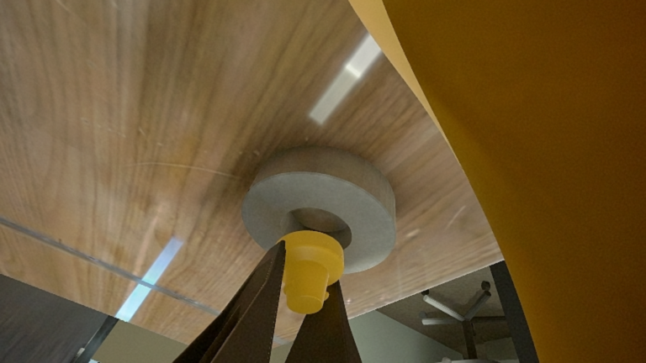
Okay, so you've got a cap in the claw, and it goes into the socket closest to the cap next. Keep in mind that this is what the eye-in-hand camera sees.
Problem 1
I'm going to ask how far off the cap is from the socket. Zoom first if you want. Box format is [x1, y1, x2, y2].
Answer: [210, 160, 390, 340]
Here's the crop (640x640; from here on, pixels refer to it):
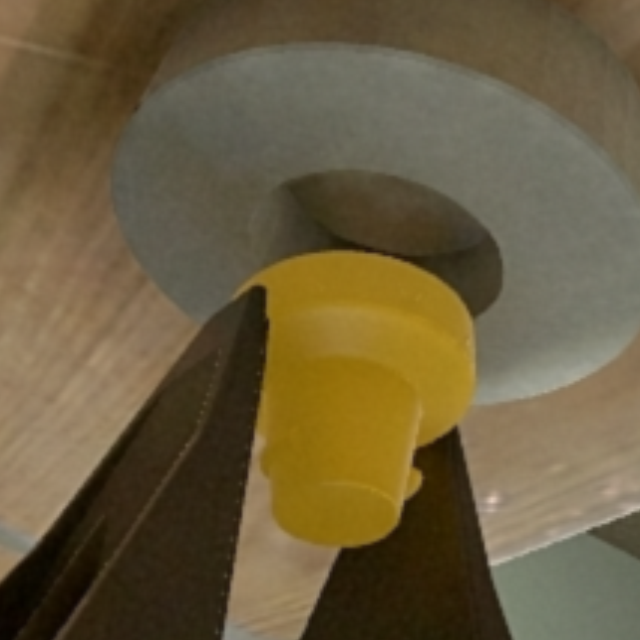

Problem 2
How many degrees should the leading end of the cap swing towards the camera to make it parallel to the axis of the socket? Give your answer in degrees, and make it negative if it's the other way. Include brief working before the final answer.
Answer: If it were straight, the cap would be seen about 58° from end-on
It's seen about 52° from end-on
Its back end leans 58 - 52 = 6° towards the camera, so its leading end points away from the camera
Answer: +6

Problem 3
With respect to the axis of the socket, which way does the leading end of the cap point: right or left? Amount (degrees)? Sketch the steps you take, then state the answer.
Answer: Leading end at [349, 335]
30 mm back along its center line: [335, 512]
If it were straight, that would be at [302, 517]
The difference has a component of 31.1 px right
At about 7.21 px/mm, that's 31.1 / 7.21 = 4.3 mm
Its back end leans asin(4.3 / 30) = 8° that way, so its leading end points left
Answer: Left, 8°

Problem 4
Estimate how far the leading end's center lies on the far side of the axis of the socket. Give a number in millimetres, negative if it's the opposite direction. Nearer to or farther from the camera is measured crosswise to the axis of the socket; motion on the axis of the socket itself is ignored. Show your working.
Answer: Leading end at [349, 335], socket at [374, 259]
Gap along the axis ≈ 11.4 mm
Pushed straight in, it lands at [364, 279]
Its miss has a component of 22.2 px away from the camera
Scale that way ≈ 3.51 px/mm
Offset = 22.2 / 3.51 = 6.3 mm
Answer: +6.3

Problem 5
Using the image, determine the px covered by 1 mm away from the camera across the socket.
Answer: 3.6

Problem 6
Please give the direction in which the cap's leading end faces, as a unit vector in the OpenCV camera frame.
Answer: [0.02, -0.60, 0.80]
